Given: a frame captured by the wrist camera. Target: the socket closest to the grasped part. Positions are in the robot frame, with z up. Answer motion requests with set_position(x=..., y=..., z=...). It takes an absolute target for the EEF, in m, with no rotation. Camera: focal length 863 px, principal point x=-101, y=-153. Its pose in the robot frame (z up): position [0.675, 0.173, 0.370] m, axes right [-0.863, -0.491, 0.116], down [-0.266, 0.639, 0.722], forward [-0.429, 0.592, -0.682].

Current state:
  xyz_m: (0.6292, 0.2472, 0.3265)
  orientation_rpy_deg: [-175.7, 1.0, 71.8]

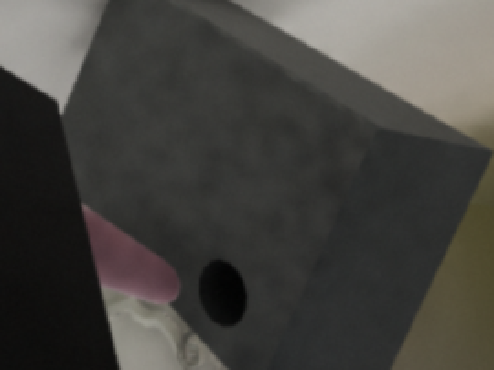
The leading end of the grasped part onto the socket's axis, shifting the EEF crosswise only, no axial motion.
set_position(x=0.6292, y=0.2476, z=0.3267)
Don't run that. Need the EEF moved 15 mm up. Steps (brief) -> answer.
Now at (0.6292, 0.2472, 0.3265)
Move by (0.0000, 0.0000, 0.0150)
x: 0.6292 + 0.0000 = 0.6292
y: 0.2472 + 0.0000 = 0.2472
z: 0.3265 + 0.0150 = 0.3415
Answer: set_position(x=0.6292, y=0.2472, z=0.3415)
